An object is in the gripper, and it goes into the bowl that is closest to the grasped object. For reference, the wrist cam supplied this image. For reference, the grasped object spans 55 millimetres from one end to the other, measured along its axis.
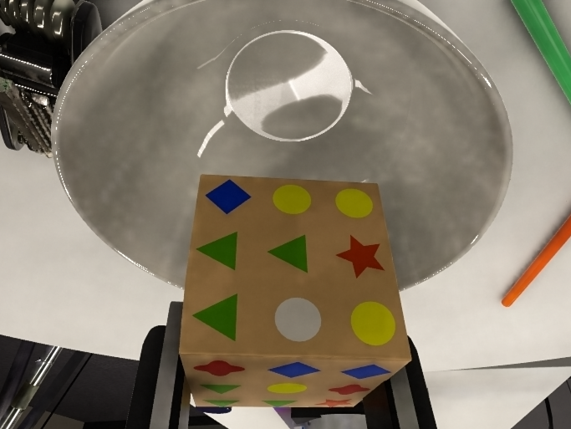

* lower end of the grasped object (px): (282, 228)
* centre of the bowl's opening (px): (282, 213)
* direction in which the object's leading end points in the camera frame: [-0.02, -0.83, 0.56]
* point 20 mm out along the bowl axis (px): (279, 259)
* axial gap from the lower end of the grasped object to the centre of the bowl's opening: 6.4 mm
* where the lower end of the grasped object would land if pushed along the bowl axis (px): (283, 214)
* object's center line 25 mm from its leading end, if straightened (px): (279, 289)
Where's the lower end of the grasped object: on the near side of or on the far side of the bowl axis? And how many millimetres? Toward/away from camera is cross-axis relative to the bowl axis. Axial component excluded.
0.3 mm to the far side
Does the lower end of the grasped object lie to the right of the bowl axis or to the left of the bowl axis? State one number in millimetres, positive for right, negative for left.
0.3
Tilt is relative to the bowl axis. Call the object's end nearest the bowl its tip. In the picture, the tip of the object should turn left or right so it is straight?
right
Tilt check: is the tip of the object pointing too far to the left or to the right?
left
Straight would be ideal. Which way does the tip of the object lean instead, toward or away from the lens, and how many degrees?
Toward the lens, 2°
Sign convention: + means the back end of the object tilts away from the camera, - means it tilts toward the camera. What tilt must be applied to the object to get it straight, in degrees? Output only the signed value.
-2
